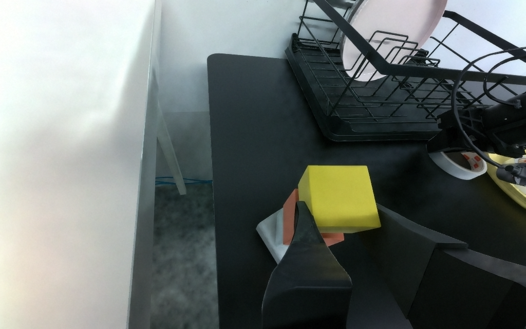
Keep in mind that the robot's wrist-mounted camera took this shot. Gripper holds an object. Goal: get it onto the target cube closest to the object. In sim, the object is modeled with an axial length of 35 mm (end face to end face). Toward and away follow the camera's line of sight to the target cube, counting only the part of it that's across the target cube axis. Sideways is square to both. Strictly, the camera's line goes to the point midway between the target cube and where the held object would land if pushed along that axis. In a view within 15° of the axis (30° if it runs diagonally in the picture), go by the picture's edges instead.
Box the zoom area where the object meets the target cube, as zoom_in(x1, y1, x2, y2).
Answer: zoom_in(260, 160, 380, 280)
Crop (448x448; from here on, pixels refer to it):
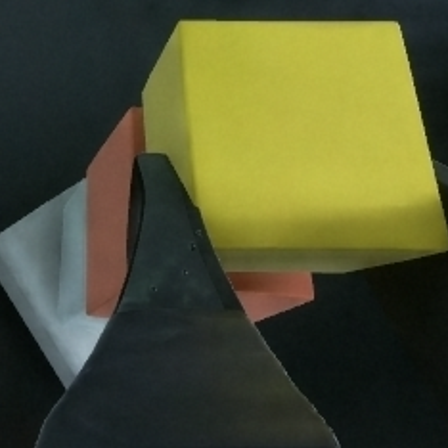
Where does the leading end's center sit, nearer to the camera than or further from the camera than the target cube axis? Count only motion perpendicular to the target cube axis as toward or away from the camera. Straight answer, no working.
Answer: Further
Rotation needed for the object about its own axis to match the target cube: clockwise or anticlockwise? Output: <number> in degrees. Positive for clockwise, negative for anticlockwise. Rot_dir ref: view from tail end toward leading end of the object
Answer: +3.8
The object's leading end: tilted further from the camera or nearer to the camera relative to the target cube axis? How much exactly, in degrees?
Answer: 14.0 deg further
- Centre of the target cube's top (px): (219, 196)
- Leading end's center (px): (237, 176)
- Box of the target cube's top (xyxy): [130, 104, 319, 300]
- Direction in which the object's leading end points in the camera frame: [0.02, 0.42, 0.91]
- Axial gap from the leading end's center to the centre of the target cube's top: 6 mm
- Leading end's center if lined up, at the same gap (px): (233, 185)
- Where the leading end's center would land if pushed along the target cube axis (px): (223, 188)
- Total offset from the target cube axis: 2 mm
